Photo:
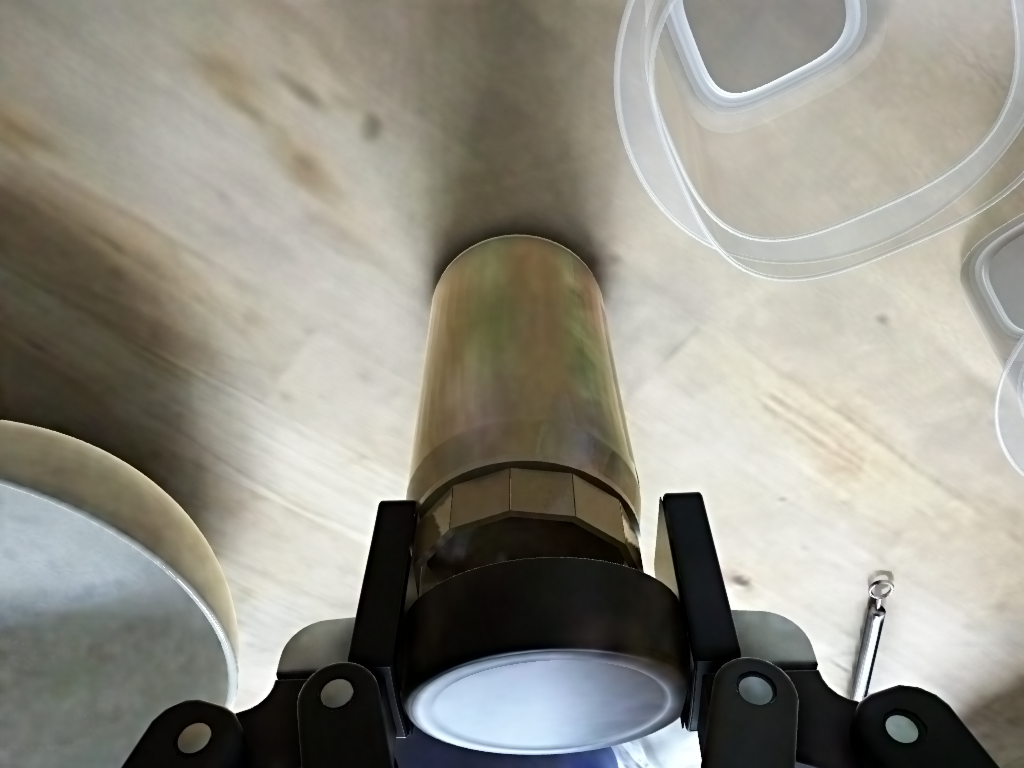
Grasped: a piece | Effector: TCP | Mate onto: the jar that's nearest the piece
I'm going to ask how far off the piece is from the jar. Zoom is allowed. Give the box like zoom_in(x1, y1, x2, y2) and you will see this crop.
zoom_in(180, 218, 730, 768)
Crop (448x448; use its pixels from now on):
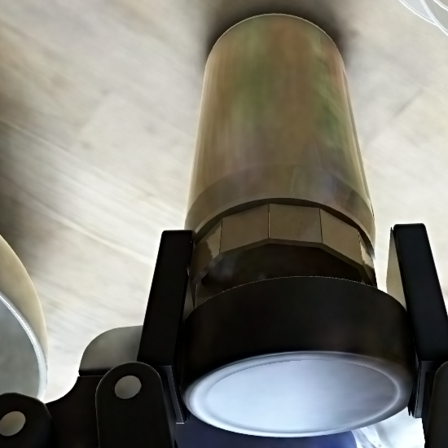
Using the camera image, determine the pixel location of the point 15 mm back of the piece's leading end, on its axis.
[300, 400]
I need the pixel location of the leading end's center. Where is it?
[296, 330]
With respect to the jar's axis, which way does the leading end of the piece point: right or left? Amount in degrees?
left, 2°
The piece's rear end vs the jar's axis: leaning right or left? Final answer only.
right
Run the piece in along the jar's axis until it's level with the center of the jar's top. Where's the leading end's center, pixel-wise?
[295, 308]
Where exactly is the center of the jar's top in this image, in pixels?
[281, 308]
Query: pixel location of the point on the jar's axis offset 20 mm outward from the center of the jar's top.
[282, 388]
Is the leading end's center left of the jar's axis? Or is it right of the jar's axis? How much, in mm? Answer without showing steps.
right, 3.1 mm
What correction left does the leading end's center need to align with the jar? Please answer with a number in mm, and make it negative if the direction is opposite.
3.1
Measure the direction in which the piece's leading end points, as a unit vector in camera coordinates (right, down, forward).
[-0.03, -0.73, 0.68]
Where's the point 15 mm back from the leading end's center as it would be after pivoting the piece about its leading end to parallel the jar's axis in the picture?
[298, 392]
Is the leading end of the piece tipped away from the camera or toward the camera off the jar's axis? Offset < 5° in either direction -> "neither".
toward
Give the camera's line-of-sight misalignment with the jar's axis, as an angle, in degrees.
50°
